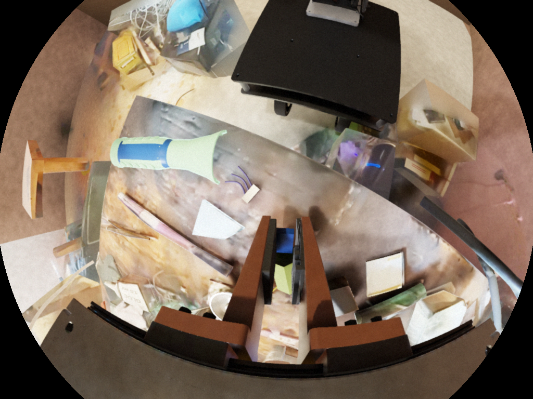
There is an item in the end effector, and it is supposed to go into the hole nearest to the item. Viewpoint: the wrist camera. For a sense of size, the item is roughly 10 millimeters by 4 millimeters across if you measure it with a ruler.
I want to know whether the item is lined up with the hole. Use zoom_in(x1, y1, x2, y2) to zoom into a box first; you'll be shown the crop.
zoom_in(240, 180, 340, 280)
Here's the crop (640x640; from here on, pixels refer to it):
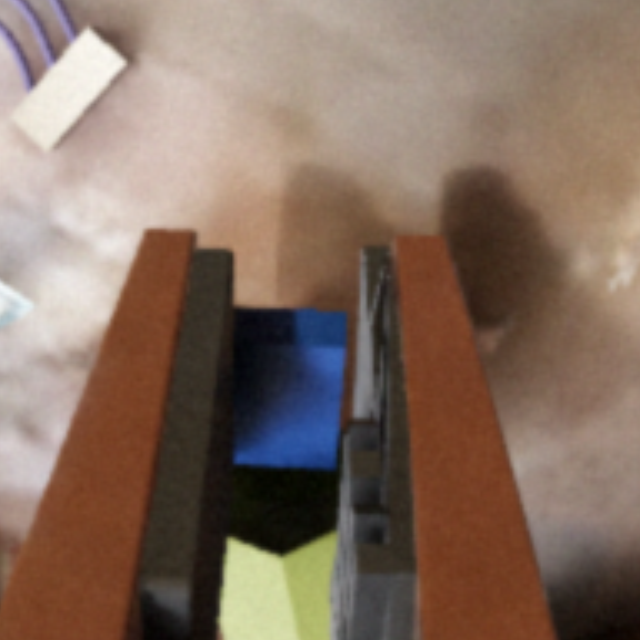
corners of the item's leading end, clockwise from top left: [232, 429], [336, 434], [335, 469], [227, 463]
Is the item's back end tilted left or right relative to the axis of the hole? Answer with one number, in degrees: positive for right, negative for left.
7
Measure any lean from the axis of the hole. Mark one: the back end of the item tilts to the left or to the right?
right
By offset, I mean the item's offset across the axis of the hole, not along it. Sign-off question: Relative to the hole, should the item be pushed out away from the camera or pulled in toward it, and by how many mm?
In toward the camera, 1.9 mm
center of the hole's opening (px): [286, 481]
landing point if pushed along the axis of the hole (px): [286, 467]
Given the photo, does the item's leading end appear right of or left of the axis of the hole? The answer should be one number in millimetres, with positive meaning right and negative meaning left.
0.3
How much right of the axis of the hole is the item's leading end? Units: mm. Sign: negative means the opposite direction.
0.3
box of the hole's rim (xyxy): [228, 459, 342, 502]
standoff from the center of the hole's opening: 2.5 mm
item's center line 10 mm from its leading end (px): [284, 385]
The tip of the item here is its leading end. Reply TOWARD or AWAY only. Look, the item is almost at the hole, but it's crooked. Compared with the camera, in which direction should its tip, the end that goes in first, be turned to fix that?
TOWARD
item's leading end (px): [282, 449]
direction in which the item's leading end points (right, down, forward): [0.06, 0.77, 0.64]
